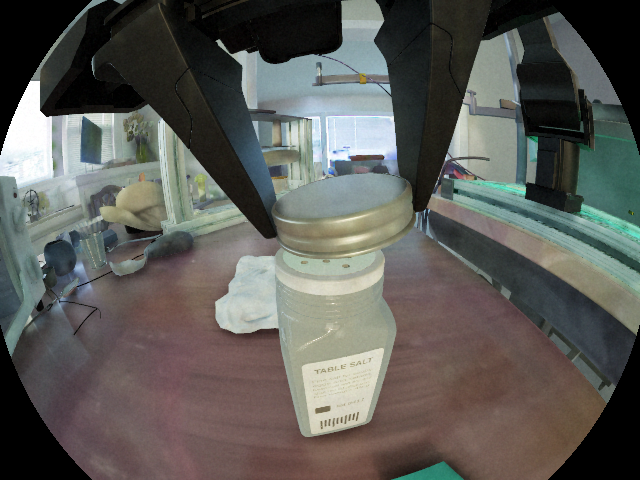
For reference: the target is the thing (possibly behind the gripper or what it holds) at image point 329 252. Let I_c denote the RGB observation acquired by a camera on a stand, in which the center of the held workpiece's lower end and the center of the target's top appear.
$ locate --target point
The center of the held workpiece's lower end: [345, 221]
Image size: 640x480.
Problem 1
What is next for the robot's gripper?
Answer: Tilt the held workpiece's rear end 10.1 degrees to the right and 8.4 degrees further from the camera, pivoting on its lower end. Shift the held workpiece 0.53 cm to the left and 0.35 cm further from the camera. Then guide it straight on.
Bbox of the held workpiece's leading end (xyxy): [277, 196, 416, 262]
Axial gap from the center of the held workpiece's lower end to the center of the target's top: 1.23 cm
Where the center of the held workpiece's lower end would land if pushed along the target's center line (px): [345, 256]
